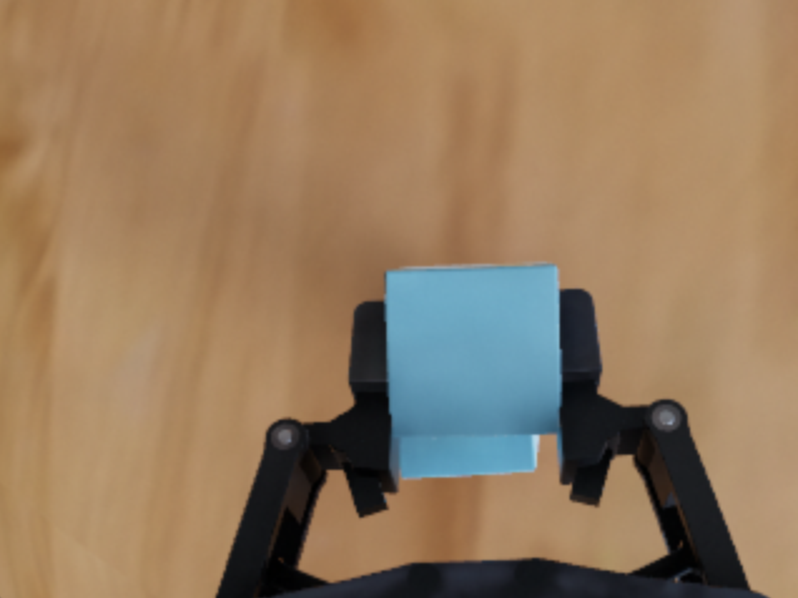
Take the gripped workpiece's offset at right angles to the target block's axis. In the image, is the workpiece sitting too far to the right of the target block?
Yes
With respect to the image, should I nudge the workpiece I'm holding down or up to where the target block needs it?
down
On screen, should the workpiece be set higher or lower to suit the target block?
lower
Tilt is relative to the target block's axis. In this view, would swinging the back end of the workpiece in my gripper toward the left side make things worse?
No
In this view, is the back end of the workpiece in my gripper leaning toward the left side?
No
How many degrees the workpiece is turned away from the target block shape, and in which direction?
3.7° clockwise
